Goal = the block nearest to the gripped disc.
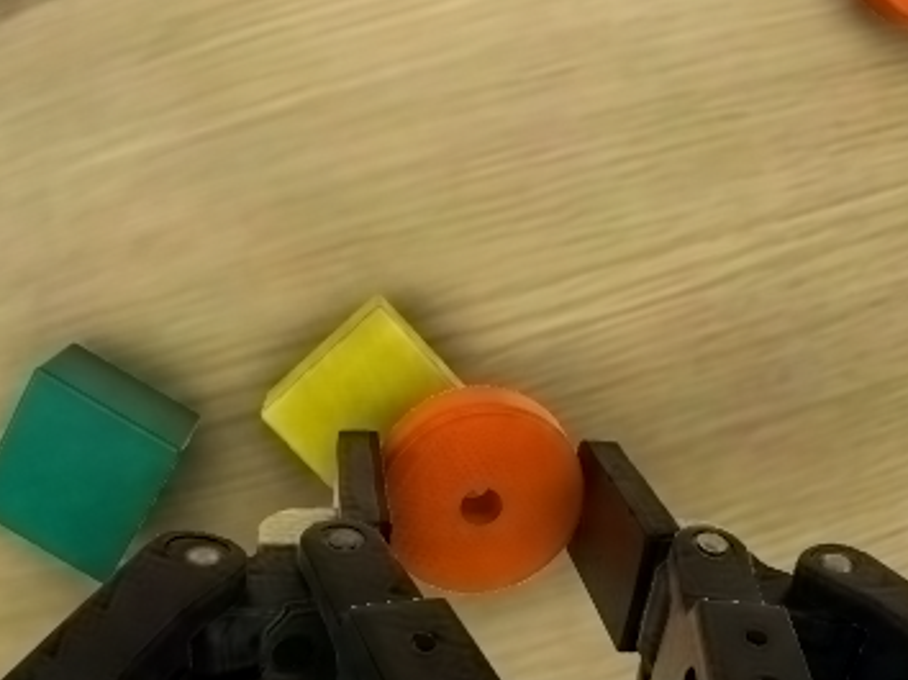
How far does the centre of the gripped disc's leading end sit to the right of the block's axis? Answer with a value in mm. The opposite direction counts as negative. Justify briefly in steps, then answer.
Leading end at [473, 479], block at [373, 418]
Gap along the axis ≈ 11.6 mm
Pushed straight on, it lands at [466, 459]
Its miss has a component of 82.1 px to the right
Scale that way ≈ 5.23 px/mm
Offset = 82.1 / 5.23 = 15.7 mm
So: 15.7
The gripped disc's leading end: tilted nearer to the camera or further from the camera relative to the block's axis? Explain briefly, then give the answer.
If it were straight, the gripped disc would be seen about 21° from end-on
It's seen about 28° from end-on
Its tail end leans 28 - 21 = 7° further from the camera, so its leading end points nearer to the camera
So: nearer
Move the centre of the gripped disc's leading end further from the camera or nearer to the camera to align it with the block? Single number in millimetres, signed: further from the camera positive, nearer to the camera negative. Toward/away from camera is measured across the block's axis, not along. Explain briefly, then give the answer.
Leading end at [473, 479], block at [373, 418]
Gap along the axis ≈ 11.6 mm
Pushed straight on, it lands at [466, 459]
Its miss has a component of 59.5 px further from the camera
Scale that way ≈ 5.0 px/mm
Offset = 59.5 / 5.0 = 11.9 mm
So: -11.9
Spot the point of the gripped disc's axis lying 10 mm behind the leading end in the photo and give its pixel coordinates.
[482, 505]
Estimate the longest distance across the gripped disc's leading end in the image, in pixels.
203 px
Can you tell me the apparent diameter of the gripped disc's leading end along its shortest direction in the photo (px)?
178 px
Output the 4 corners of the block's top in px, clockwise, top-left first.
[257, 415], [380, 303], [488, 421], [366, 527]
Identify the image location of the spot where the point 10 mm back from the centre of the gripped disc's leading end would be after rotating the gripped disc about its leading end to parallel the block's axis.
[479, 498]
